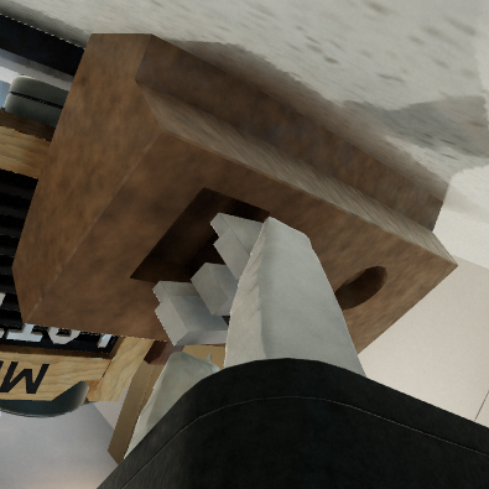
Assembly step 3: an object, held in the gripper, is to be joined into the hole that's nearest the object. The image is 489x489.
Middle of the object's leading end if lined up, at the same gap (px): (205,255)

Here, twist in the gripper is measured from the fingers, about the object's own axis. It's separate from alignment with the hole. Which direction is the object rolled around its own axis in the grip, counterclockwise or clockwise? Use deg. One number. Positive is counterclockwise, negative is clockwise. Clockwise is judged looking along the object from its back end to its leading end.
-9

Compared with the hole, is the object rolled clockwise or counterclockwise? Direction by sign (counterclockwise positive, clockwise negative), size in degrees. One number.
-1

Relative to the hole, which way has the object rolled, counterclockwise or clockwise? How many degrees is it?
Clockwise, 1°

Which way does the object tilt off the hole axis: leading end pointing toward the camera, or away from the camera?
Toward

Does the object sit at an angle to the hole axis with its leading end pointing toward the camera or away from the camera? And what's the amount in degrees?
Toward, 7°
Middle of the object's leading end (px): (207,255)

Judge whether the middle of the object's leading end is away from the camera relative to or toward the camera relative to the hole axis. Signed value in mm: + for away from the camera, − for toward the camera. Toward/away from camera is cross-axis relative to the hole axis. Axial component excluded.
0

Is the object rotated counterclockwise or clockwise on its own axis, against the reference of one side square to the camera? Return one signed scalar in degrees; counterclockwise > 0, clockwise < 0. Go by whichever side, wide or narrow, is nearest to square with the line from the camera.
29
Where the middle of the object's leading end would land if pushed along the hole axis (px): (202,245)

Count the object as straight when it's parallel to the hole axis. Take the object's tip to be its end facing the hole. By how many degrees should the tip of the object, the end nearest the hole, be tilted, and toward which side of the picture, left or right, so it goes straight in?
5° to the right

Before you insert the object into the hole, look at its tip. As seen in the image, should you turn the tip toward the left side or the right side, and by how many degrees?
The right side, 5 degrees
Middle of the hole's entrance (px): (200,244)
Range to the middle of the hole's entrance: 14.3 cm
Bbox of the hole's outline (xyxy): [128, 186, 271, 291]
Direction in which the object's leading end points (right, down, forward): [-0.48, -0.74, 0.46]
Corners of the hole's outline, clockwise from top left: (203,186), (271,212), (198,291), (128,278)
